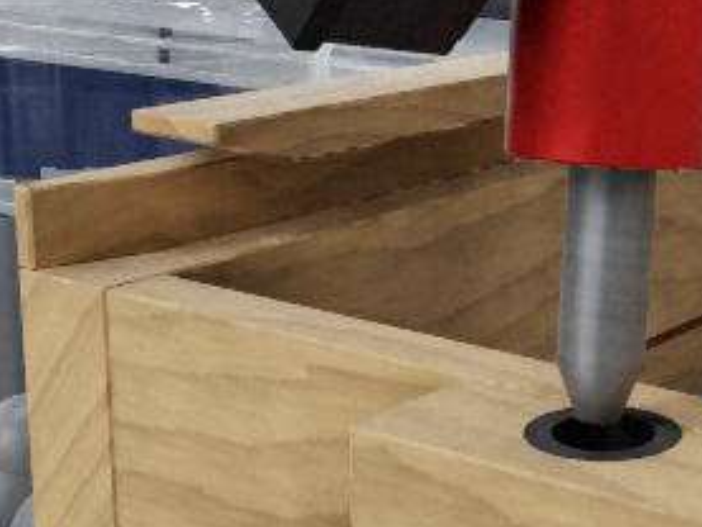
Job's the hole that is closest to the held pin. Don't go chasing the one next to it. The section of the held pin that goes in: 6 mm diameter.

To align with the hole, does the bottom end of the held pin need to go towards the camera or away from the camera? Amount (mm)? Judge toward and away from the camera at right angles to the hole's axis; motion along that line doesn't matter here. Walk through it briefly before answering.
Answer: Lower end at (597, 421), hole at (603, 432)
Gap along the axis ≈ 0.9 mm
Pushed straight in, it lands at (596, 434)
Its miss has a component of 2.0 px towards the camera
Scale that way ≈ 5.14 px/mm
Offset = 2.0 / 5.14 = 0.4 mm
Answer: 0.4 mm away
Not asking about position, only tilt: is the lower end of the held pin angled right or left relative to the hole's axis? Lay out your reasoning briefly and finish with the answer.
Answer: Lower end at (597, 421)
20 mm back along its center line: (614, 132)
If it were straight, that would be at (603, 136)
The difference has a component of 11.1 px right
At about 15.01 px/mm, that's 11.1 / 15.01 = 0.7 mm
Its top leans asin(0.7 / 20) = 2° that way, so its lower end points left
Answer: left
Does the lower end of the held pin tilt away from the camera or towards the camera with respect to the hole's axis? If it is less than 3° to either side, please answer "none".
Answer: towards
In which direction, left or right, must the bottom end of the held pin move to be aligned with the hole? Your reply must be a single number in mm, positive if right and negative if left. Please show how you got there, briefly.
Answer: Lower end at (597, 421), hole at (603, 432)
Gap along the axis ≈ 0.9 mm
Pushed straight in, it lands at (596, 434)
Its miss has a component of 6.6 px left
Scale that way ≈ 14.54 px/mm
Offset = 6.6 / 14.54 = 0.5 mm
Answer: 0.5
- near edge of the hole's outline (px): (603, 451)
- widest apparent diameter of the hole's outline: 105 px
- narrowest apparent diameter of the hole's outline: 37 px
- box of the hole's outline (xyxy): [550, 414, 655, 451]
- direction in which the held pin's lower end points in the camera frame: [-0.07, 0.99, 0.09]
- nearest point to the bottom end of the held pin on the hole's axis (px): (603, 419)
